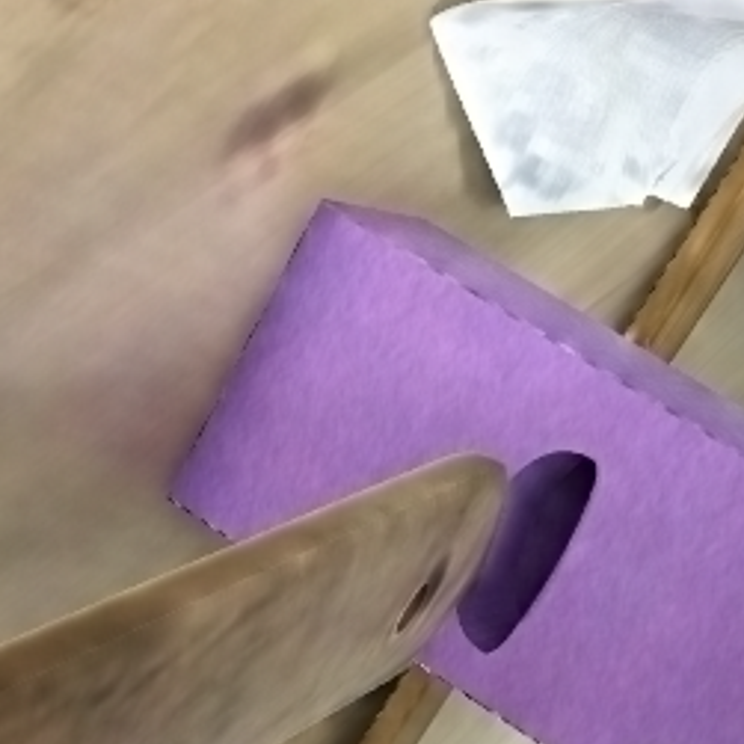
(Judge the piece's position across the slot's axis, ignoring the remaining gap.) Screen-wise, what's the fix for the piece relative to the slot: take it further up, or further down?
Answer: Take it further down on the screen.

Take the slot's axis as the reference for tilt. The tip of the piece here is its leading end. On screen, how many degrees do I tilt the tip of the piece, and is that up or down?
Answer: 5°, down

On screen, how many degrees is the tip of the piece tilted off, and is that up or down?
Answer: 5°, up

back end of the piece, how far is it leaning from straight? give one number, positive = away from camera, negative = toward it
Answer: -2°

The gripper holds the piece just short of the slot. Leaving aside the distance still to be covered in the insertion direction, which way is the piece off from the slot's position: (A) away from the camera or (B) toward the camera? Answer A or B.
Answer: B

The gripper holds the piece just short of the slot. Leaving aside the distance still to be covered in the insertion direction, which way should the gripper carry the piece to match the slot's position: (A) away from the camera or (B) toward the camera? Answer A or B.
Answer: A
